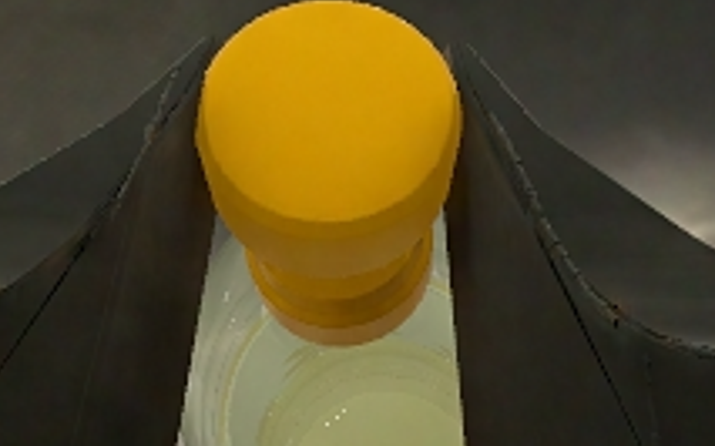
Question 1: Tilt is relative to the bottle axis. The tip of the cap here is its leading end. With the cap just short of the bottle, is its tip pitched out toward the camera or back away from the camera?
Back away from the camera
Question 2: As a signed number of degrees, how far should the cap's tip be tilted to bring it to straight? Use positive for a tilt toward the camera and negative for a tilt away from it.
+3.3°
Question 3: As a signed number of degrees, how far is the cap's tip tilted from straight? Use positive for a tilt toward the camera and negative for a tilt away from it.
-3.3°
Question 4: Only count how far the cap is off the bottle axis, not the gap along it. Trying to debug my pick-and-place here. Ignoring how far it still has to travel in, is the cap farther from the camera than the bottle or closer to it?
Closer
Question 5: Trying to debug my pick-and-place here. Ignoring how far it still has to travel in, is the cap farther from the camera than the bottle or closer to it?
Closer
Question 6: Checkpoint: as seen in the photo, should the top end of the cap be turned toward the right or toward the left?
left
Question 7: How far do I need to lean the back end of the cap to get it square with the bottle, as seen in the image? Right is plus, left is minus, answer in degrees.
-3.0°
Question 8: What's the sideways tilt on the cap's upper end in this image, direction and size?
Right, 3.0°
